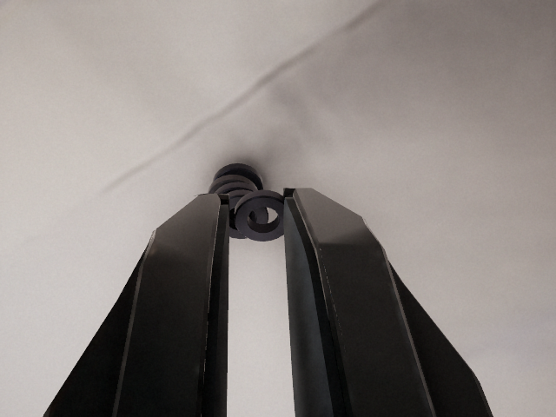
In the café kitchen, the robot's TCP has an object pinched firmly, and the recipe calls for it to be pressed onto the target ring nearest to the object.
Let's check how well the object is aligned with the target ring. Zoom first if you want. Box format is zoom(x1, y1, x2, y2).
zoom(150, 120, 310, 280)
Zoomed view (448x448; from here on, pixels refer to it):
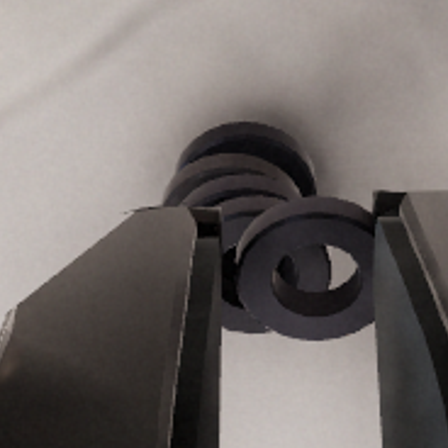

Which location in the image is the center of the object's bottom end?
(316, 258)

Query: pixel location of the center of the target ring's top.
(255, 276)

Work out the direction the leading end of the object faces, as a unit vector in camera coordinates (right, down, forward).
[-0.05, -0.60, 0.80]

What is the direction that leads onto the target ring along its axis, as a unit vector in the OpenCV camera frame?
[-0.07, -0.57, 0.82]

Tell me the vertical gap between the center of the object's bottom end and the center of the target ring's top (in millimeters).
3

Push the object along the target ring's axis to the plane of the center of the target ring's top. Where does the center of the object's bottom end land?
(313, 227)

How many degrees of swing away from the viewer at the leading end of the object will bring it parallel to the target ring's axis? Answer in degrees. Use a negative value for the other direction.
2.0

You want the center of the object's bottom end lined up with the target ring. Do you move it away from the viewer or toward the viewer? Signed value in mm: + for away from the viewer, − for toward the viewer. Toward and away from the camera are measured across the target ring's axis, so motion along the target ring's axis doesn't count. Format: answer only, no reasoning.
3

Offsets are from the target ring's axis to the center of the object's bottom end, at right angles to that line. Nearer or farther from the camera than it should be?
nearer
